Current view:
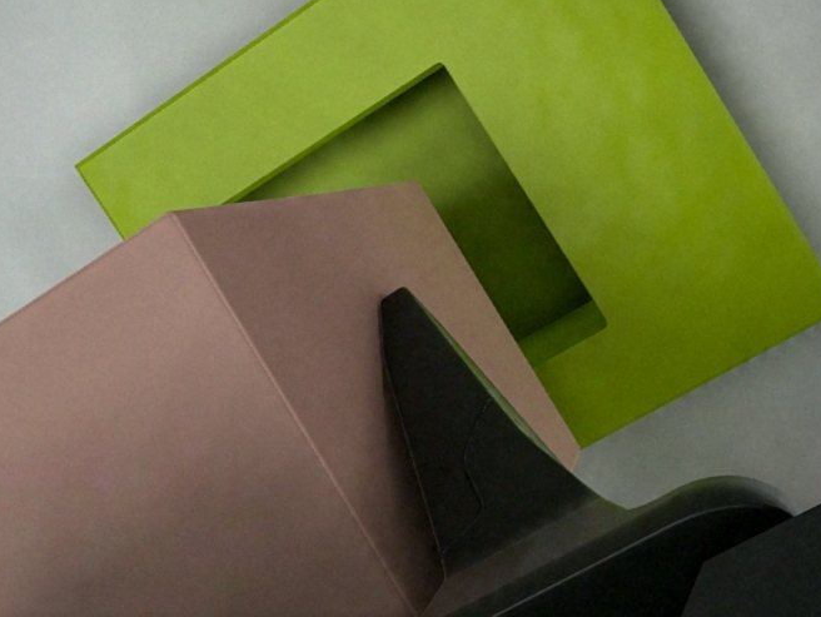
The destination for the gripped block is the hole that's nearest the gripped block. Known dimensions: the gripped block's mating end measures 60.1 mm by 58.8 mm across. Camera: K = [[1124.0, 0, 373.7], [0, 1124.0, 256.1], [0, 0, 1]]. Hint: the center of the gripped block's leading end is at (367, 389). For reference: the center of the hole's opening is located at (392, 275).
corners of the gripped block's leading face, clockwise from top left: (171, 334), (418, 177), (582, 449), (318, 588)
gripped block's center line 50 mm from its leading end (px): (275, 457)
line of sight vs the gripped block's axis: 20°
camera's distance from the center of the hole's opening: 22.2 cm
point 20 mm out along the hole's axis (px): (375, 298)
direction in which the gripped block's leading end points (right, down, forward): [0.27, -0.09, 0.96]
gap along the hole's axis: 11.4 mm
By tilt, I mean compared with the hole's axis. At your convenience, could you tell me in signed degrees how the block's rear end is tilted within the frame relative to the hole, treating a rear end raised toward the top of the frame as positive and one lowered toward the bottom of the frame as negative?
+6°
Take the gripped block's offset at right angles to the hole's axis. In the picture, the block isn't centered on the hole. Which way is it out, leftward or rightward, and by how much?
Leftward, 3.1 mm
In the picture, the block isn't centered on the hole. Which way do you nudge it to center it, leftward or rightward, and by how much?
Rightward, 3.1 mm
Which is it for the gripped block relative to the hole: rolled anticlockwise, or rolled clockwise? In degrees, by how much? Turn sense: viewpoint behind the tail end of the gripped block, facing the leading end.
0°
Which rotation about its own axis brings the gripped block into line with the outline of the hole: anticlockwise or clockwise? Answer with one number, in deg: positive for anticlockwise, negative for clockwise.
0
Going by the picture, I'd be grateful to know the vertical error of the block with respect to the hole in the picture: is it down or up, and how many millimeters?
Down, 20.1 mm
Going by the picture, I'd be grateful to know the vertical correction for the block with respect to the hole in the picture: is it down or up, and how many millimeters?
Up, 20.1 mm
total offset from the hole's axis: 20.4 mm
